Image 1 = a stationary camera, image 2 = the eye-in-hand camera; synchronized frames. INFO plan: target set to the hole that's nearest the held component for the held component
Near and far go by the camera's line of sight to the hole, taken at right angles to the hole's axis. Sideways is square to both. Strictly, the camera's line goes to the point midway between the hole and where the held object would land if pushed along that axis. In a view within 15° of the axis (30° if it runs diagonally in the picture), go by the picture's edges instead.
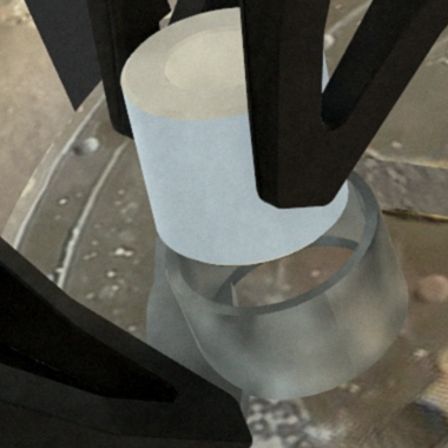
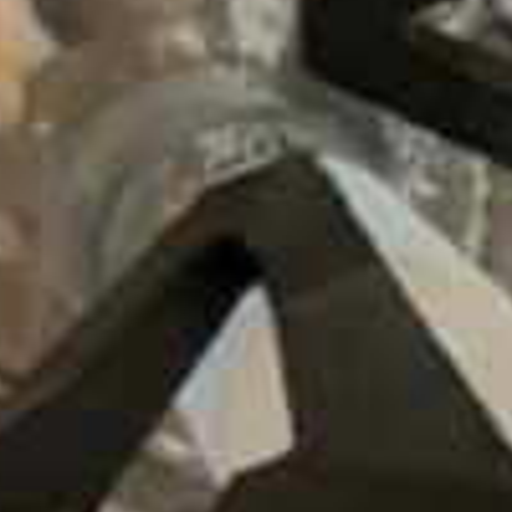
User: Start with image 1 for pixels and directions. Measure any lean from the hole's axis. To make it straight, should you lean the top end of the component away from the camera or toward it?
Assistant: toward

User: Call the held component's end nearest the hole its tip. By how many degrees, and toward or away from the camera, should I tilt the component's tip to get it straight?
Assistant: 6.2 degrees, away from the camera.

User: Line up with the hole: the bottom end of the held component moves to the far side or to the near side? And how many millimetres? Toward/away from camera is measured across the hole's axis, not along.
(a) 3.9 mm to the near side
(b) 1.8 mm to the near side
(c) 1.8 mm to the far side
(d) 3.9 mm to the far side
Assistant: b

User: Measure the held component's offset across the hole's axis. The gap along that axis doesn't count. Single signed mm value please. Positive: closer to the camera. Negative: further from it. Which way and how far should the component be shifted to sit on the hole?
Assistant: 1.8

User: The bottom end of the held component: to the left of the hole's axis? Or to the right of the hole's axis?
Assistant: left

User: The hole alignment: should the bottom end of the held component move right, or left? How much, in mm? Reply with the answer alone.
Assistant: 1.4 mm right

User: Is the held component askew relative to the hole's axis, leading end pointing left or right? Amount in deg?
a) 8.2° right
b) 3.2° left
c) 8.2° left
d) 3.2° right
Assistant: c

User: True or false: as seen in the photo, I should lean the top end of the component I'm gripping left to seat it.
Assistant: True

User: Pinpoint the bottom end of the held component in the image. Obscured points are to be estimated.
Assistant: (252, 211)

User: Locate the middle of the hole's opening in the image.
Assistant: (270, 233)

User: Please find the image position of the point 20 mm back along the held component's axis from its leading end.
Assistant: (232, 117)

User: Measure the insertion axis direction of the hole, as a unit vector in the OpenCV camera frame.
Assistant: [0.28, 0.69, 0.66]

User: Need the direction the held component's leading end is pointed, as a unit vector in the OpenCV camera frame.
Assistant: [0.17, 0.80, 0.57]

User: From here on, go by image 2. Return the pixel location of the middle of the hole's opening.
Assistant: (253, 262)

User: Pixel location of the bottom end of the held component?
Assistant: (282, 286)

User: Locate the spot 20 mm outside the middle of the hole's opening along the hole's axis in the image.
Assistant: (331, 314)

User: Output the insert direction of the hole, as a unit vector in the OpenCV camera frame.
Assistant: [-0.53, -0.10, 0.85]

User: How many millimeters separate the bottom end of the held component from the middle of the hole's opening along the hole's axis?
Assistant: 4.8 mm

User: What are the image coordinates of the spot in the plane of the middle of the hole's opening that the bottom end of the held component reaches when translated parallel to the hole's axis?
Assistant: (265, 274)

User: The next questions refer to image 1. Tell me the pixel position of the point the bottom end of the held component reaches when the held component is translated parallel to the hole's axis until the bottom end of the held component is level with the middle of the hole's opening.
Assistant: (260, 229)
